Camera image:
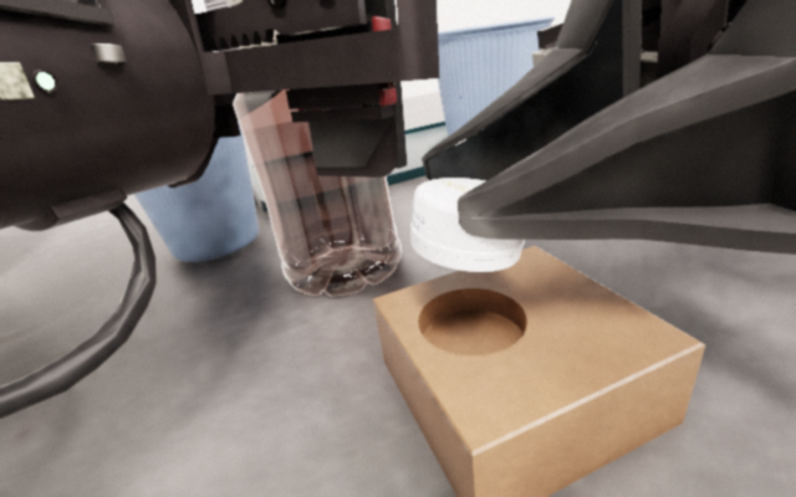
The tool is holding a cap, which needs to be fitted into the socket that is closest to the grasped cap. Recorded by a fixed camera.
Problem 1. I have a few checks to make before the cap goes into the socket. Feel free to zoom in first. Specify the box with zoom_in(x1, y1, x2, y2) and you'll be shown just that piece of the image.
zoom_in(350, 200, 560, 410)
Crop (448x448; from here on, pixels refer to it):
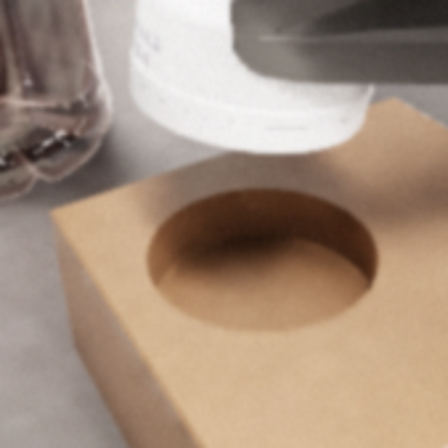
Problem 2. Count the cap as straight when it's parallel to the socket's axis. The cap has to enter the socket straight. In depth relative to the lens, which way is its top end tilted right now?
Away from the lens
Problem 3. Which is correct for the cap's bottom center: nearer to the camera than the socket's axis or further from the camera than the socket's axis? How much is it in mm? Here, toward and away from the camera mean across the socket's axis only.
Nearer, 0.8 mm
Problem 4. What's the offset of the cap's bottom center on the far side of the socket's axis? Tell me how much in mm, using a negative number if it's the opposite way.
-0.8
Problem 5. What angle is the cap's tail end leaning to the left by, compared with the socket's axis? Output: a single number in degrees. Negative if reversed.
-10.8
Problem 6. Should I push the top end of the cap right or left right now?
Left
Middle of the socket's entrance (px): (259, 252)
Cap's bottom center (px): (245, 97)
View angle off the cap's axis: 65.5°
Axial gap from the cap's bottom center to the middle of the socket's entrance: 25.6 mm
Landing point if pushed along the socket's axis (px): (253, 255)
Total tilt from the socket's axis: 11.1°
